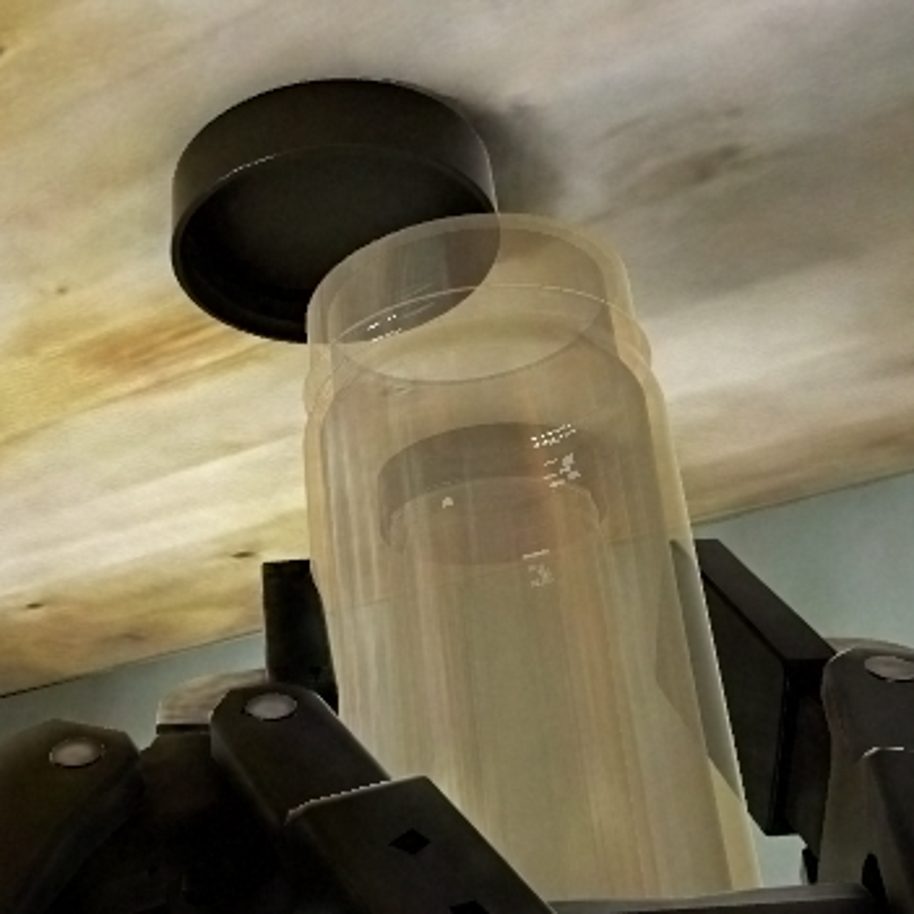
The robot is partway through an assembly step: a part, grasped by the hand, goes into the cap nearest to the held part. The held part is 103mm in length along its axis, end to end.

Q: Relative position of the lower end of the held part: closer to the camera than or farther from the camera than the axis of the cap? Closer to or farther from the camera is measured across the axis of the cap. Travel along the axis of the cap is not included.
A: Closer

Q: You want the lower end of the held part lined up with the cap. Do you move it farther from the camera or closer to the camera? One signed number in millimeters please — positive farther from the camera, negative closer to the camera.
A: 5

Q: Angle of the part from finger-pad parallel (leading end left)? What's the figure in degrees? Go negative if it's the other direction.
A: -0.5

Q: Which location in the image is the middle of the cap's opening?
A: (335, 257)

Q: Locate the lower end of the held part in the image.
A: (465, 311)

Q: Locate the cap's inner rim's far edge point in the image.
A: (349, 340)

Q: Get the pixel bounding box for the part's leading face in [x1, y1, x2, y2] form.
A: [307, 212, 626, 389]

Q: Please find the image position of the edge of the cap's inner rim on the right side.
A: (493, 239)

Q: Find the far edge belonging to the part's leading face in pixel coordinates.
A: (465, 388)

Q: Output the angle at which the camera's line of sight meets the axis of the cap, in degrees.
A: 54.1

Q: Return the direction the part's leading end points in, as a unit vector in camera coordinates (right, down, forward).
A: [-0.05, -0.91, 0.41]

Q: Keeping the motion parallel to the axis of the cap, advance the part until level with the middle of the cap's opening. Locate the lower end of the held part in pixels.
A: (454, 222)

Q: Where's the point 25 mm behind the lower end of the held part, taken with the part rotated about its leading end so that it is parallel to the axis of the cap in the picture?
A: (484, 471)
